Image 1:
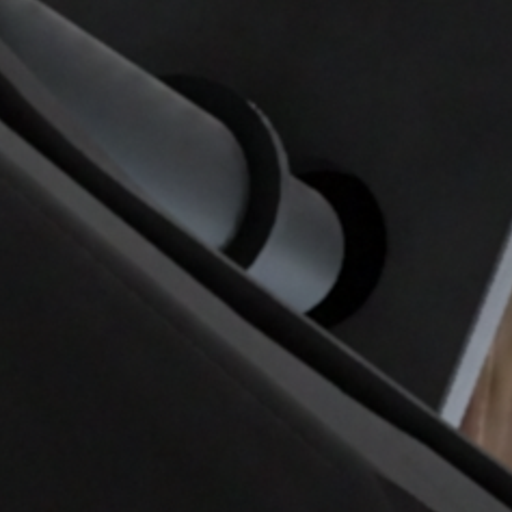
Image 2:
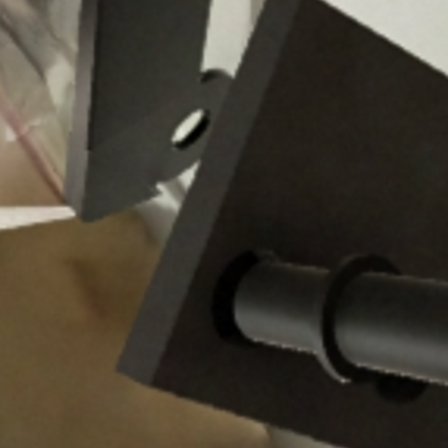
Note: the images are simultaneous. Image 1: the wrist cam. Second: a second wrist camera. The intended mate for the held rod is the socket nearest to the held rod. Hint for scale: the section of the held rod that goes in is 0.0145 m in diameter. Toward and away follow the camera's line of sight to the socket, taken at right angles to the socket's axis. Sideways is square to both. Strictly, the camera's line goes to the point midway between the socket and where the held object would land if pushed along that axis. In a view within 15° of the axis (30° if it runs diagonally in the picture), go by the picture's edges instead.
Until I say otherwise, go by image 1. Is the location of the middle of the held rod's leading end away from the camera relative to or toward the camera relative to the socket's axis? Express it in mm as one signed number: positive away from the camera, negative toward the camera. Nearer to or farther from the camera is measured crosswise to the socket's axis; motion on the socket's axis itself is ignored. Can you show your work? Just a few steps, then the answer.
Image 1: leading end at [276, 250], socket at [298, 244]
Image 2: leading end at [264, 300], socket at [252, 299]
Let g be the gap along the axis, d the offset away from image 1's camera, and s the offset downward in image 1
s ≈ 1.6 mm
In image 1 it looks 1.8 mm out along the axis: 0.27 g + 0.96 d - 0.01 s = 1.8
In image 2 it looks 2.2 mm out along the axis: 0.59 g + 0.09 d - 0.8 s = 2.2
Solving: g = 5.9 mm, d = 0.2 mm
=> 0.2
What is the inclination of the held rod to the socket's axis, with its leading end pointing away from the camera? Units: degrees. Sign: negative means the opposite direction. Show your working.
Leading end at [276, 250]
30 mm back along its center line: [164, 191]
If it were straight, that would be at [189, 208]
The difference has a component of 31.0 px away from the camera
At about 10.69 px/mm, that's 31.0 / 10.69 = 2.9 mm
Its rear end leans asin(2.9 / 30) = 6° that way, so its leading end points toward the camera
=> -6
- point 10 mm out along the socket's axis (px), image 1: [274, 232]
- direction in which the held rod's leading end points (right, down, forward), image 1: [0.29, 0.16, 0.94]
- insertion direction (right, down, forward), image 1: [0.21, 0.11, 0.97]
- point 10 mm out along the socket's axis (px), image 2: [281, 309]
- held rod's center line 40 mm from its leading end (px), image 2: [408, 325]
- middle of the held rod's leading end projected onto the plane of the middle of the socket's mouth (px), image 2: [247, 295]
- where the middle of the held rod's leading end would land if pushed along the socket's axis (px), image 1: [290, 256]
